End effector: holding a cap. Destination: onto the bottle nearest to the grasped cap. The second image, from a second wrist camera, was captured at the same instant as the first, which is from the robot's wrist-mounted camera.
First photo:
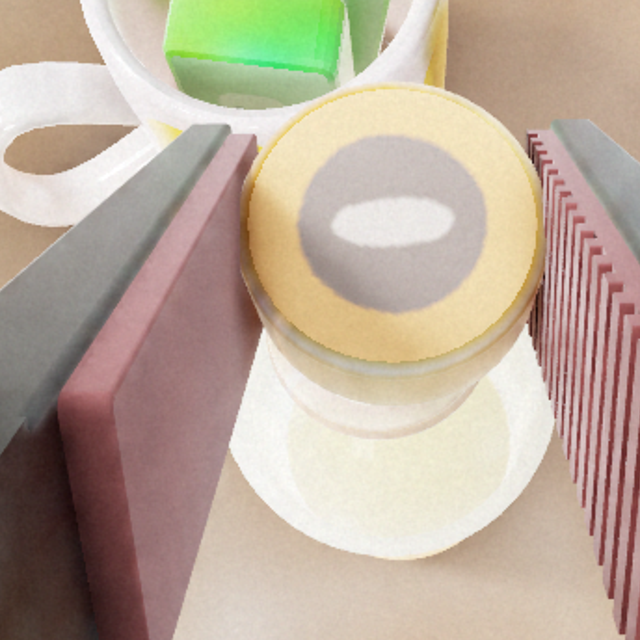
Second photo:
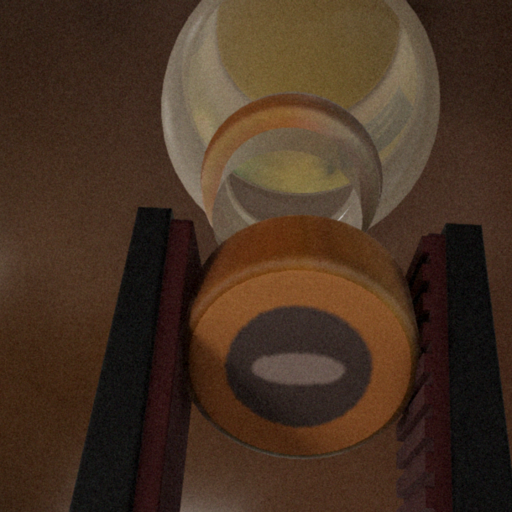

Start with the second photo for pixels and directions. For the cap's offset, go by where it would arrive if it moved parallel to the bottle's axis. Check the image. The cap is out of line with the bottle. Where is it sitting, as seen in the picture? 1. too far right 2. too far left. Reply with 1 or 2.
1
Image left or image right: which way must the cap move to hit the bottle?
Image left
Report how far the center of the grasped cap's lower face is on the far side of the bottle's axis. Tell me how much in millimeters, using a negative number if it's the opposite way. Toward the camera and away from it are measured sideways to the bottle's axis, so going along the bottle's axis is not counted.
3
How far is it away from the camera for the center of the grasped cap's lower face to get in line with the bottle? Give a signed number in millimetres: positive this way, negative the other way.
-3
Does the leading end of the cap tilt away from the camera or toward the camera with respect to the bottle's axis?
away
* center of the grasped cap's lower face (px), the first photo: (394,266)
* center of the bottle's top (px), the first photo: (378,318)
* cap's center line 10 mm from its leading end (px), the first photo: (393,235)
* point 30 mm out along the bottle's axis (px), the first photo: (368,258)
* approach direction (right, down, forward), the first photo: [-0.01, 0.16, 0.99]
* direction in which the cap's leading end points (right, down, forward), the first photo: [-0.03, 0.20, 0.98]
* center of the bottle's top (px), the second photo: (289,195)
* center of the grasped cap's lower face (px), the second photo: (299,316)
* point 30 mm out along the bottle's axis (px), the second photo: (280,274)
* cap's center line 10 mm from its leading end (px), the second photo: (298,353)
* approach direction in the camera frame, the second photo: [0.11, -0.52, 0.84]
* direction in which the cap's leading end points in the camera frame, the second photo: [0.10, -0.49, 0.87]
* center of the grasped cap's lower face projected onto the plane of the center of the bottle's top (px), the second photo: (305,211)
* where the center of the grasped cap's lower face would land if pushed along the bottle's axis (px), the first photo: (400,338)
